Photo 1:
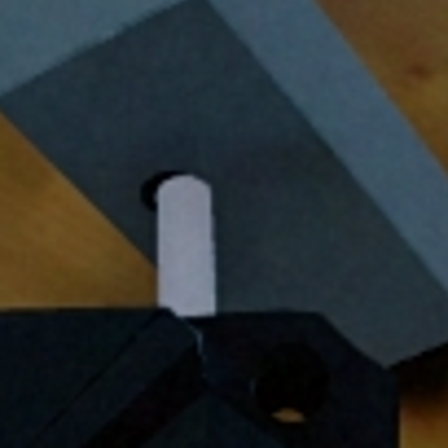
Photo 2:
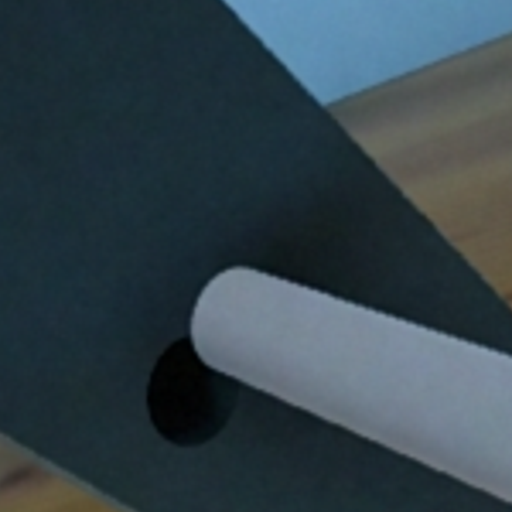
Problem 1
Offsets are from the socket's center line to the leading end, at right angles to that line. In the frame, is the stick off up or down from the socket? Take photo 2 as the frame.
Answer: up

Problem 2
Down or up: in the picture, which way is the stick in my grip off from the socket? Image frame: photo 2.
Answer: up

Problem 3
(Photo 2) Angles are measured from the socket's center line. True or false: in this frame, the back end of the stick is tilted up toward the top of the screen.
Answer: False

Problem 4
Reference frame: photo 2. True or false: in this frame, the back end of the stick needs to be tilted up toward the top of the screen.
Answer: True

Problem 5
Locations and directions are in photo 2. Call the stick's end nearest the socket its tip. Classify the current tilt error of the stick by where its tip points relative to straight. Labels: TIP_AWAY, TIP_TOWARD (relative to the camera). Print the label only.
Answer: TIP_TOWARD

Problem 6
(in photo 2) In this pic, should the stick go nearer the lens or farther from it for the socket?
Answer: Farther

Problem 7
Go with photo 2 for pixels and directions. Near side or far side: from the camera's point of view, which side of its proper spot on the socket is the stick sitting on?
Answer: Near side
